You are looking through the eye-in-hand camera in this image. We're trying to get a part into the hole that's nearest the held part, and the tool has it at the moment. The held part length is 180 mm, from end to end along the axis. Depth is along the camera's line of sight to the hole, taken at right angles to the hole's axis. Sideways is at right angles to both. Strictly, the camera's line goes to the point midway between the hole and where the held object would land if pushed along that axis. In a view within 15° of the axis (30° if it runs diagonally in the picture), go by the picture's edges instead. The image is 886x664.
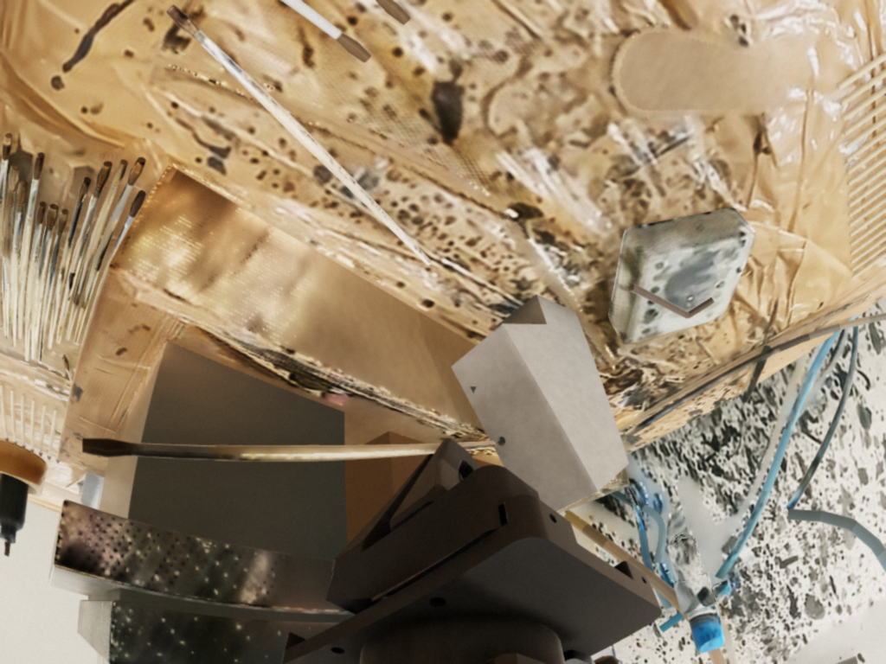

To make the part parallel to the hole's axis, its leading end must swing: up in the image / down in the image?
Up
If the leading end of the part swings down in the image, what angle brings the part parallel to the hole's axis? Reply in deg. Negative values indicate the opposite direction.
-10
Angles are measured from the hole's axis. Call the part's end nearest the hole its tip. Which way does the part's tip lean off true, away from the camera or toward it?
Toward
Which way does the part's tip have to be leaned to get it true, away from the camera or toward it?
Away
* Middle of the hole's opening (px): (501, 441)
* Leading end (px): (494, 444)
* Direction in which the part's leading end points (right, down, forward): [0.71, 0.13, 0.69]
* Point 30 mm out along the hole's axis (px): (466, 453)
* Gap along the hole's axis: 7.3 mm
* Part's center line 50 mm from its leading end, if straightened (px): (427, 467)
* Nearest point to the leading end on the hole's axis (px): (493, 444)
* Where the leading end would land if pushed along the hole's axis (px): (501, 441)
